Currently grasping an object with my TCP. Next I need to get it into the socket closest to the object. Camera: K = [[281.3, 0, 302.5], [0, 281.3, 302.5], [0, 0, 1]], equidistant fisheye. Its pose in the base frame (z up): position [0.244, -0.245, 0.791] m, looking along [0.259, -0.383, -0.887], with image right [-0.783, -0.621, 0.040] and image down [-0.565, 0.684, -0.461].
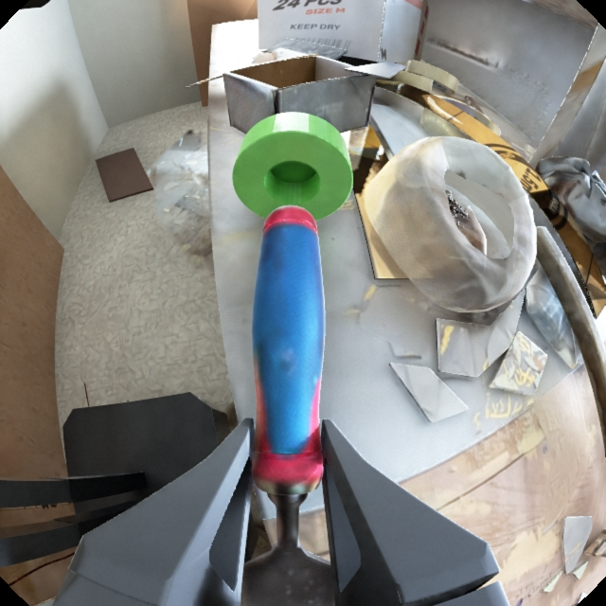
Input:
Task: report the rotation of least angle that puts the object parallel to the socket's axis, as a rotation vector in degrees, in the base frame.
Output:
[3, 2, -1]
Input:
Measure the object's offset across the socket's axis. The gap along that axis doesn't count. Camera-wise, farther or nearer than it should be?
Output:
Nearer
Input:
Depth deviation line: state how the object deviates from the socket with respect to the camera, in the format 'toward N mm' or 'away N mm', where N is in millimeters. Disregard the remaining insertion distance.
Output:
toward 1.7 mm
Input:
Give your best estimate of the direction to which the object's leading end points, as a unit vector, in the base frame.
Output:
[0.62, -0.78, 0.07]
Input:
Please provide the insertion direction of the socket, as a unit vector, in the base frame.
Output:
[0.61, -0.79, 0.00]
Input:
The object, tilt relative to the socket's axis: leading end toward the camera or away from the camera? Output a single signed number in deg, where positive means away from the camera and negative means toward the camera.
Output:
-4
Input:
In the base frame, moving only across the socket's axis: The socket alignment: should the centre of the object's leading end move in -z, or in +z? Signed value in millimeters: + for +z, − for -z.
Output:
-1.7
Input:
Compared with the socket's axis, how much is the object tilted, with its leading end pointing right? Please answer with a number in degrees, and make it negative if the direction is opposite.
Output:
-1
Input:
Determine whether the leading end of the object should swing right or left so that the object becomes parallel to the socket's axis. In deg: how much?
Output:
1 degree right
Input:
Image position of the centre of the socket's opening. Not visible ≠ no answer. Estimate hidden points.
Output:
(292, 183)
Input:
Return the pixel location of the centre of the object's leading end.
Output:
(290, 218)
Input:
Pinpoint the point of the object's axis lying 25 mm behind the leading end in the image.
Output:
(289, 260)
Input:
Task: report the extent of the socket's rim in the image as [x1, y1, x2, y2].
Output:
[263, 160, 320, 204]
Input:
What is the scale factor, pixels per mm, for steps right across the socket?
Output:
1.8
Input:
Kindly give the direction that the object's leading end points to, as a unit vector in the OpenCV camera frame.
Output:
[0.00, -0.92, 0.40]
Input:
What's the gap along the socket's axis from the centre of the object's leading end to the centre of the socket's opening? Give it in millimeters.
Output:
29.9 mm
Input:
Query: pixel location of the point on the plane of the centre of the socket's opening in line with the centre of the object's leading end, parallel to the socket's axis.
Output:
(292, 181)
